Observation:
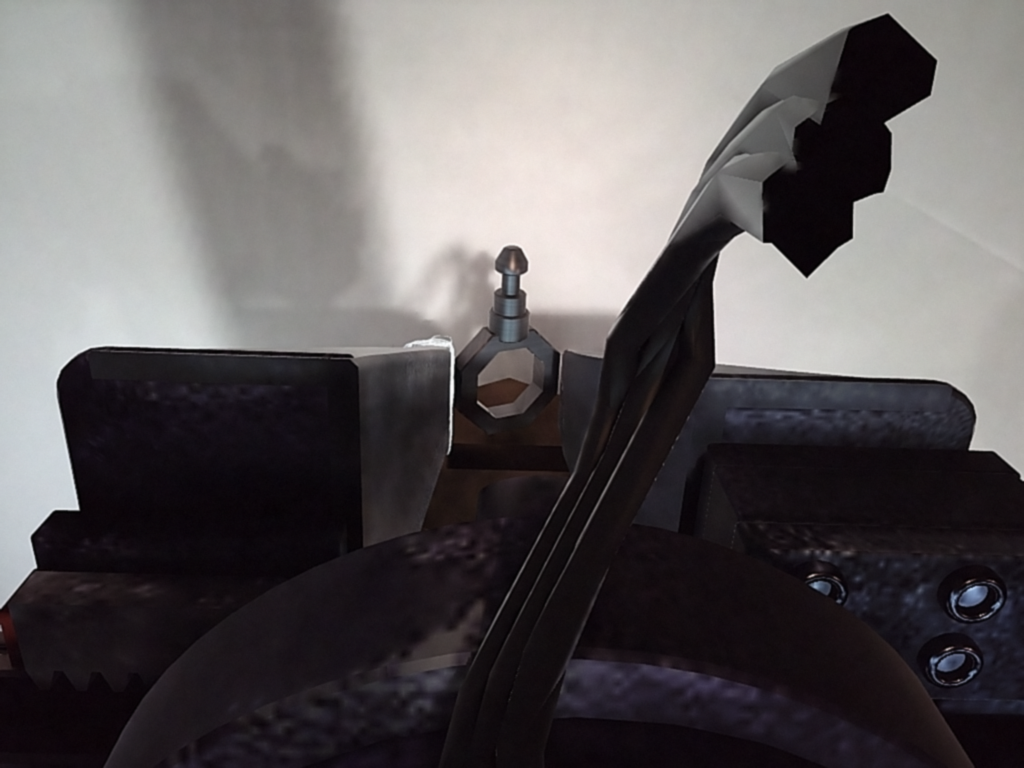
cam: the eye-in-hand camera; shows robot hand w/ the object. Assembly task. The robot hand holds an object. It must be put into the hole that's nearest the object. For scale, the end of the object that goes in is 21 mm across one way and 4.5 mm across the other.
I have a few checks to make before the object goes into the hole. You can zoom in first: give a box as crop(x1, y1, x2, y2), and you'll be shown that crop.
crop(310, 150, 680, 520)
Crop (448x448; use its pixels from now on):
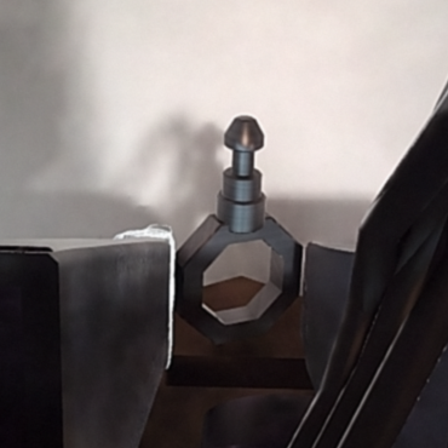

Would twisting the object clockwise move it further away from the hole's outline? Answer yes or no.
No

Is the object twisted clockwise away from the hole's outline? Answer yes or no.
No

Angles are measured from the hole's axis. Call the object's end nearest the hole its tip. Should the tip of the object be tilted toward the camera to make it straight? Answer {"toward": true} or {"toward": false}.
{"toward": false}

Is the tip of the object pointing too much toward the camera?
Yes

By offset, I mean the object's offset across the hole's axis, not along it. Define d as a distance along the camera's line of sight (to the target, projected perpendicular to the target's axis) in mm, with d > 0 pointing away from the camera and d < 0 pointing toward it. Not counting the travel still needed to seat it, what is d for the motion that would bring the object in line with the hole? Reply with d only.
-7.2

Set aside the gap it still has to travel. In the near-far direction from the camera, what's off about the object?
It's too far from the camera.

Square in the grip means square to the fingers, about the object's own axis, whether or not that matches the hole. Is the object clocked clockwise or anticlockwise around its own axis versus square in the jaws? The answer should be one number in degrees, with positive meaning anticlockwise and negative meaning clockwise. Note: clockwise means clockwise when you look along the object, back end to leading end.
+24

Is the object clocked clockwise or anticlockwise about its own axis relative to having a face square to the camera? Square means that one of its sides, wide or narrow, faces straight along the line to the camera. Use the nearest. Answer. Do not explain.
anticlockwise
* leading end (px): (234, 334)
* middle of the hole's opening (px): (242, 372)
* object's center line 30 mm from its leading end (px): (243, 159)
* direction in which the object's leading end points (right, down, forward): [-0.05, 0.89, 0.45]
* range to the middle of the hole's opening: 15.3 cm
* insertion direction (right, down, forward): [-0.04, 0.84, 0.54]
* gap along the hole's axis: 2.1 mm
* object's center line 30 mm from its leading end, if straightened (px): (242, 168)
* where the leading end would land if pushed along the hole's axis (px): (234, 344)
